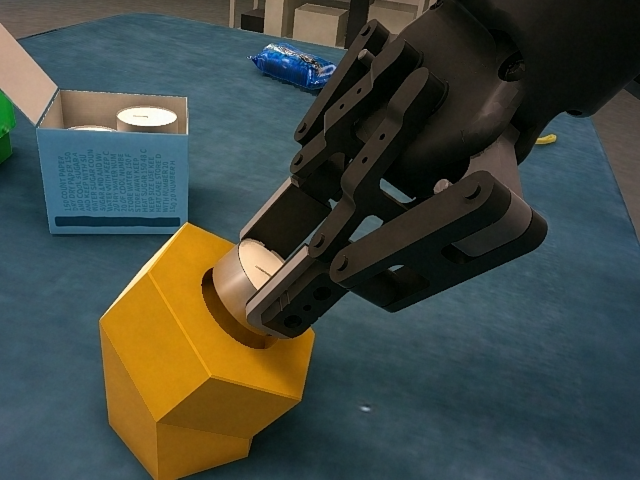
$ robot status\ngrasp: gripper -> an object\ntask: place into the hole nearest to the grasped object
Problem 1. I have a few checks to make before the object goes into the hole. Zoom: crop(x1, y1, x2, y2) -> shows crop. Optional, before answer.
crop(110, 230, 300, 420)
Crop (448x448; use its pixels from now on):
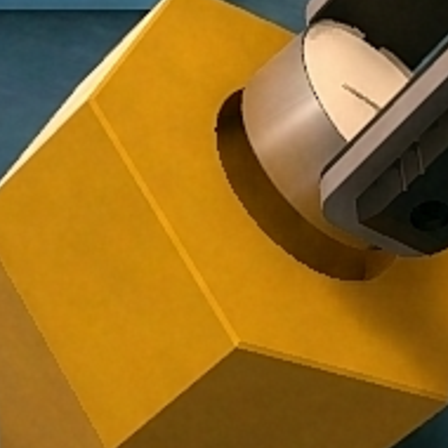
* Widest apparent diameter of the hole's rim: 235 px
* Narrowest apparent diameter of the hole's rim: 129 px
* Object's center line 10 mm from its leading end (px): (364, 125)
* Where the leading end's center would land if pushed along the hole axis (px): (312, 169)
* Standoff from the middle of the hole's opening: 3 mm
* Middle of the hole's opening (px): (311, 180)
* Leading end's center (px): (323, 158)

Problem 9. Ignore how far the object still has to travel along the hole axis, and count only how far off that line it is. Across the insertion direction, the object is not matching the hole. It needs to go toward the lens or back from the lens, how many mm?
Toward the lens, 3 mm.
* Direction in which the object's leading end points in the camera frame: [-0.73, 0.60, 0.33]
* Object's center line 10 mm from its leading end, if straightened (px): (361, 125)

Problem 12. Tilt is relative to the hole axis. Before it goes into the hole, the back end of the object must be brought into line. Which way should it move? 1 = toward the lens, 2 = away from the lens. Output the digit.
1

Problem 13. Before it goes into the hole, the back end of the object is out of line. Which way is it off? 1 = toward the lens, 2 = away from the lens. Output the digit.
2
